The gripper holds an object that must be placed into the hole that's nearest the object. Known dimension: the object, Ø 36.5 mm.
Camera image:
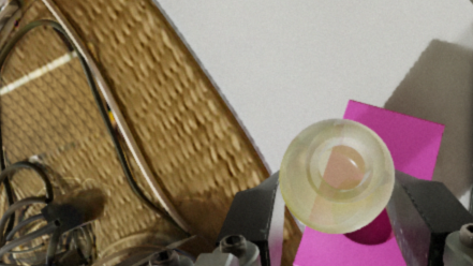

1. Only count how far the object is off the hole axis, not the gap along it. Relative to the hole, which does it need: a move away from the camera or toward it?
toward
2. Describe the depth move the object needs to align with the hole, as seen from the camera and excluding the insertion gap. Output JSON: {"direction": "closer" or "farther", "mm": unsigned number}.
{"direction": "closer", "mm": 2}
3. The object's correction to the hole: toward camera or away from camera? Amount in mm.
Toward camera, 2 mm.
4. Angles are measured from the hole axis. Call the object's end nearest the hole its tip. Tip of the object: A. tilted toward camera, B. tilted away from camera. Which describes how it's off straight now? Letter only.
B
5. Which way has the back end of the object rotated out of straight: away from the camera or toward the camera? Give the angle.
Toward the camera, 12°
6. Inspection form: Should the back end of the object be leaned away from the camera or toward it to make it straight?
The back end should be leaned 12° away from the camera.
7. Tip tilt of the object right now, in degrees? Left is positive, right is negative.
+5°
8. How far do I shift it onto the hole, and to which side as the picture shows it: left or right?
22 mm to the right
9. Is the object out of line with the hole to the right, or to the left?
left
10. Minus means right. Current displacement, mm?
22 mm
